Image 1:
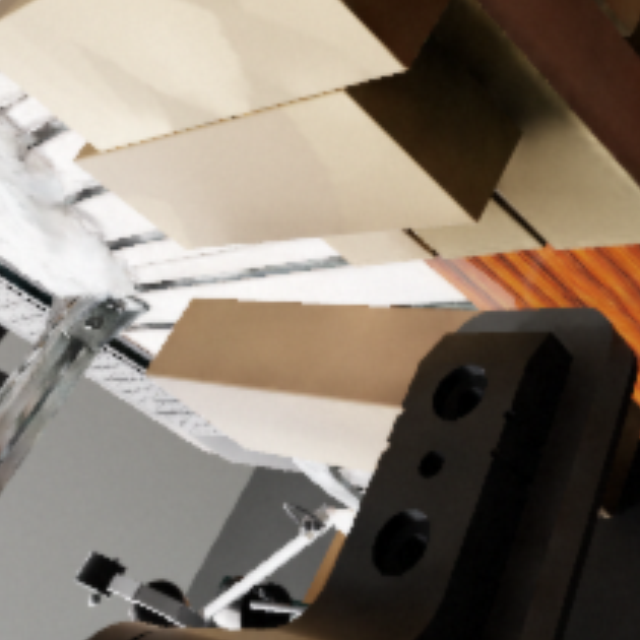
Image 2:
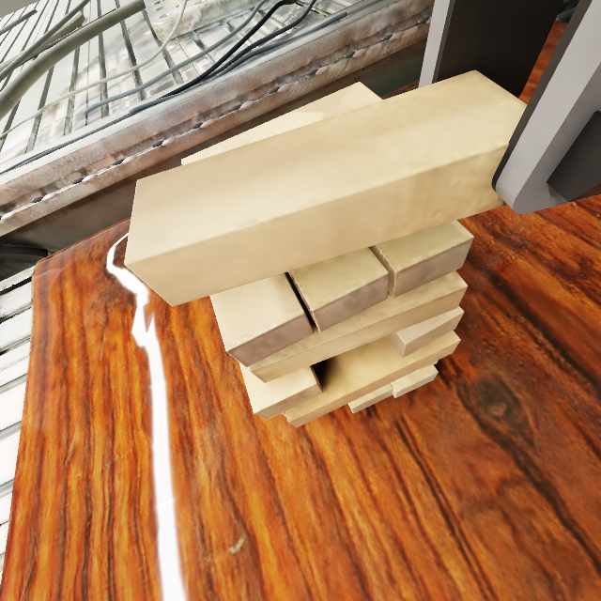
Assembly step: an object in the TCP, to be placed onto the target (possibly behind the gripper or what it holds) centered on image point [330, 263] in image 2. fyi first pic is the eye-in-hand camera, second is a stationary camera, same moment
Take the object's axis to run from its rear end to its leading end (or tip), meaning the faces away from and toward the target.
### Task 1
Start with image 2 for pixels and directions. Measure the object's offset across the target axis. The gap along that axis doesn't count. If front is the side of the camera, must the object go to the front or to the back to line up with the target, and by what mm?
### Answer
To the back, 5 mm.

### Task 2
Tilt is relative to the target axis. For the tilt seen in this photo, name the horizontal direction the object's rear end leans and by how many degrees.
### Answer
Right, 2°

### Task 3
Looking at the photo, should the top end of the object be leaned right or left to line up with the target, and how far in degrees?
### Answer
Left, 2°

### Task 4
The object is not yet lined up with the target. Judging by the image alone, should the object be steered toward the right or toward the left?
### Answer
Toward the left

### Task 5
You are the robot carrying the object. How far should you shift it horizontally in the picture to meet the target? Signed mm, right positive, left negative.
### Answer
-1 mm

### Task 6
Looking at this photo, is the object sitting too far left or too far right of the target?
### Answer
It's sitting too far right.

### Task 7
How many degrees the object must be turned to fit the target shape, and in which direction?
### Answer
5° counterclockwise

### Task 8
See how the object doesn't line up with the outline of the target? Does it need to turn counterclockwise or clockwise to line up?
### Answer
counterclockwise

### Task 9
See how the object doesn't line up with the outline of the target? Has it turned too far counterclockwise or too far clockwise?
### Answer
clockwise
